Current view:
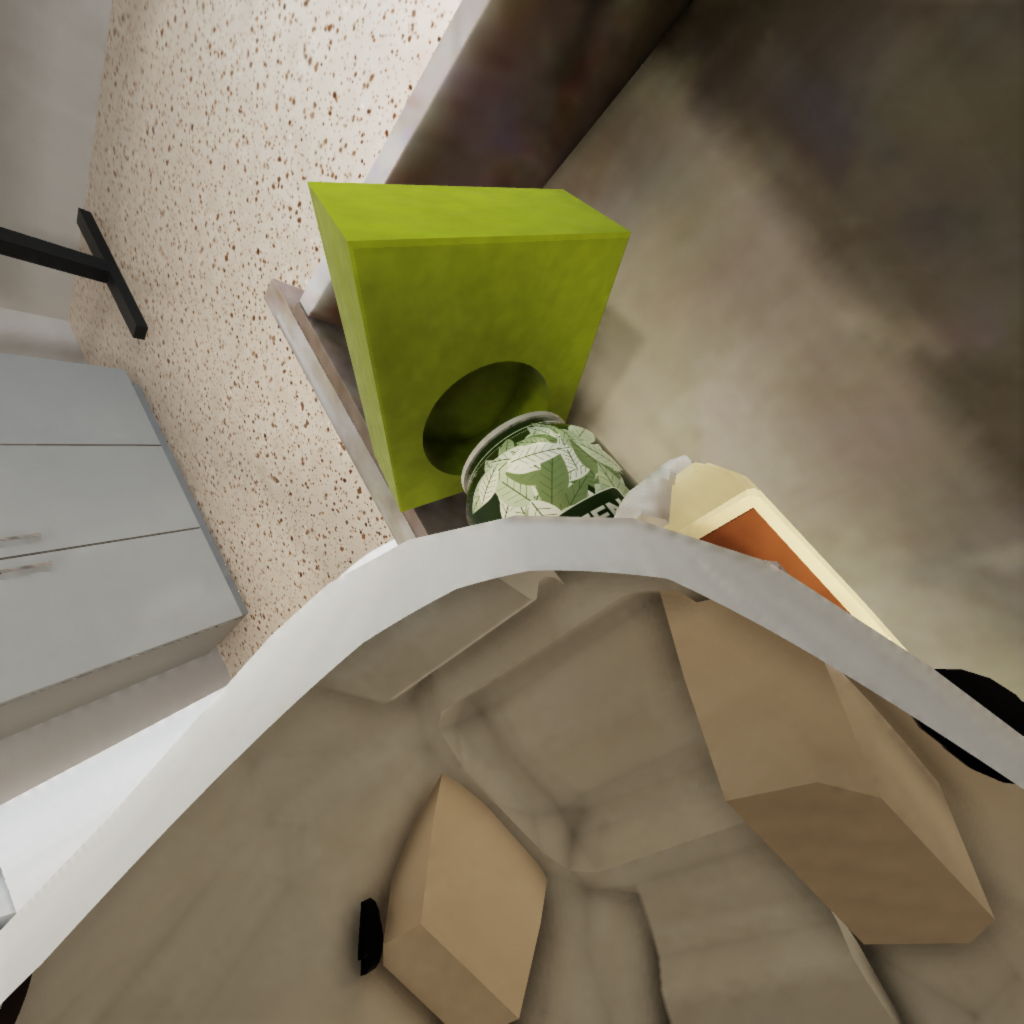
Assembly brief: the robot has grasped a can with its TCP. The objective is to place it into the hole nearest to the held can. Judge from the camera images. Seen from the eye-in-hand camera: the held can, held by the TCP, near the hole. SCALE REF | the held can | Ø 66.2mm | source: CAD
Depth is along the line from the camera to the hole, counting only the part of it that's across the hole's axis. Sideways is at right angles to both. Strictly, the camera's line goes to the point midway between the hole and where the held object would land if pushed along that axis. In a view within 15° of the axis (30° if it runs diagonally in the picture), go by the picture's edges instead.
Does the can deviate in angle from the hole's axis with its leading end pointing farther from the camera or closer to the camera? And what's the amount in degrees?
1° closer

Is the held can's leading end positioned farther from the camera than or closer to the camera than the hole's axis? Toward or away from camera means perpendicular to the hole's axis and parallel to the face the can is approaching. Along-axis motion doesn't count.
Closer

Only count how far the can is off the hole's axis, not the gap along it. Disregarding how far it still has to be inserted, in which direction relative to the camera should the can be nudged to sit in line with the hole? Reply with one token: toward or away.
away

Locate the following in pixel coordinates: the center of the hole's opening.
[489, 425]

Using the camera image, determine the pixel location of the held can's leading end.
[514, 458]

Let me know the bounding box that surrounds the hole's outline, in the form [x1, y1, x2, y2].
[422, 361, 548, 475]

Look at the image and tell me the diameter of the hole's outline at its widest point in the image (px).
141

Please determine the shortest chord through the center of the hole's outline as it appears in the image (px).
94

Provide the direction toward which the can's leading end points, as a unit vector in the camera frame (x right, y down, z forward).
[-0.49, -0.76, 0.42]

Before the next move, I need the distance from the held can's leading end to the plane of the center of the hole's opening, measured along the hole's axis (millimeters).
27.5

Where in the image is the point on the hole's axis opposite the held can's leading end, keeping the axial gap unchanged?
[516, 463]

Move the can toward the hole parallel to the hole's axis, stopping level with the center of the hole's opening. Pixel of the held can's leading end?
[487, 420]
